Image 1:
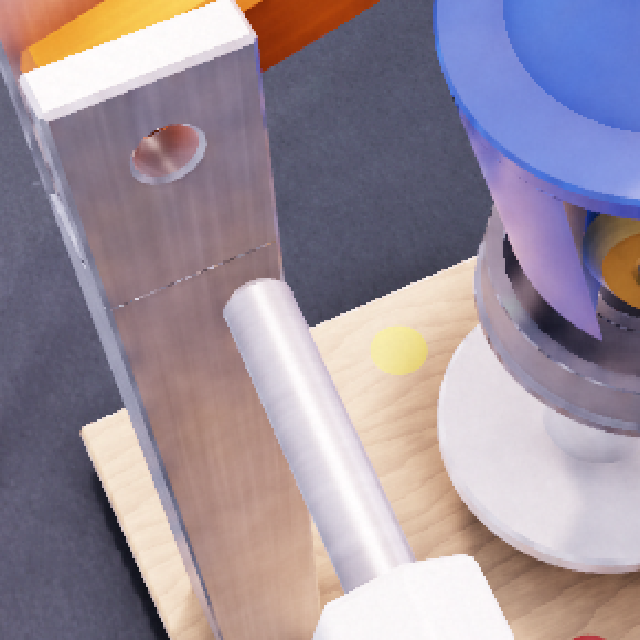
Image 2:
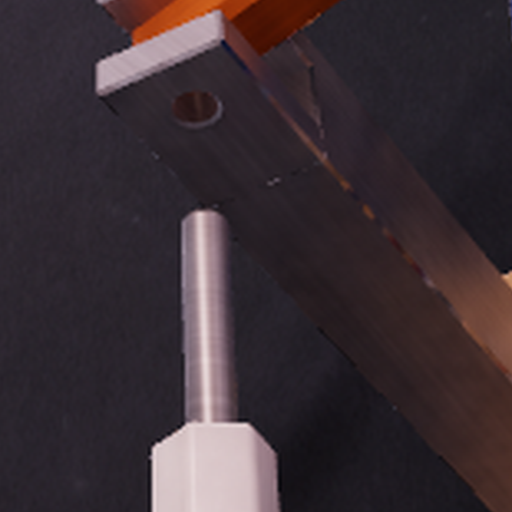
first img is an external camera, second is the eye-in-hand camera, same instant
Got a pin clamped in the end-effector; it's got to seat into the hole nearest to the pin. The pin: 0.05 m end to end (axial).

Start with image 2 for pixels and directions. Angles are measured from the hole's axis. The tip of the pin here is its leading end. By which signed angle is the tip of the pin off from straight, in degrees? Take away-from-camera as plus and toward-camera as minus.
-5°
